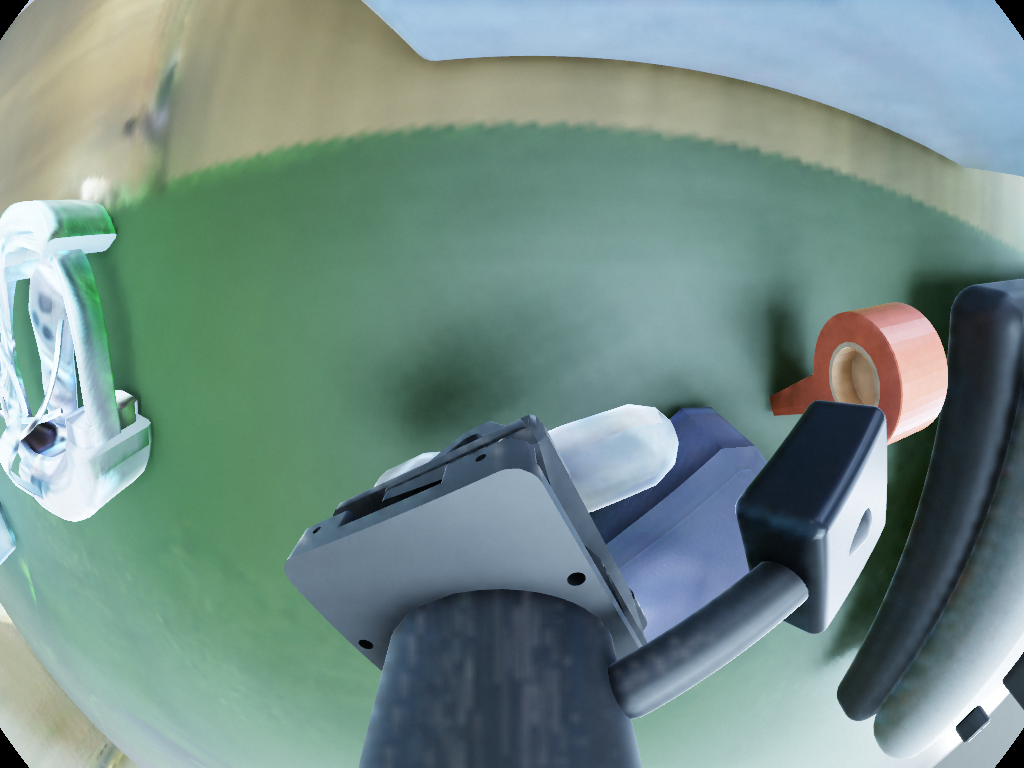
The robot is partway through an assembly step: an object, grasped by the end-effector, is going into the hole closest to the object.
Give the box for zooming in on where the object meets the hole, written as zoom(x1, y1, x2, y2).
zoom(520, 180, 940, 600)
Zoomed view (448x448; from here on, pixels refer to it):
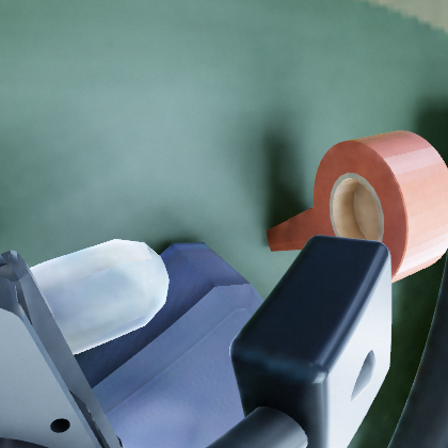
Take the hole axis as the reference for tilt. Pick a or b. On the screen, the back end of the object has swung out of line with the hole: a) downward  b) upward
a
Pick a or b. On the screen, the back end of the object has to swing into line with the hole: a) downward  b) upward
b
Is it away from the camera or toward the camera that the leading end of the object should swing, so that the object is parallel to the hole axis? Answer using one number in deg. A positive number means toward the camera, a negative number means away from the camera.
-10
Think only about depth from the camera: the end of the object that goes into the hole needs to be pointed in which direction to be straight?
Away from the camera
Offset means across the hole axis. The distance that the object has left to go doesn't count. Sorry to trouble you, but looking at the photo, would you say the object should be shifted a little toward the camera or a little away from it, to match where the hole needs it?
away
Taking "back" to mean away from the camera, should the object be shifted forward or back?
back
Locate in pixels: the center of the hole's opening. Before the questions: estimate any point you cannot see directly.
(355, 216)
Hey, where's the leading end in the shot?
(164, 268)
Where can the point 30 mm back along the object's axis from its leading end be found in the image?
(89, 296)
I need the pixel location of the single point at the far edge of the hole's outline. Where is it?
(334, 223)
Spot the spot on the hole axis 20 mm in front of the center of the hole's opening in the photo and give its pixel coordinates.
(324, 225)
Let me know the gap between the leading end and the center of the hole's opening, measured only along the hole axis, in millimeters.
101 mm
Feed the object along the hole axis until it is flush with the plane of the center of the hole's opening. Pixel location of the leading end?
(361, 214)
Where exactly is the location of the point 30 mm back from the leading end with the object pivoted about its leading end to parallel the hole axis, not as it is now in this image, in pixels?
(87, 286)
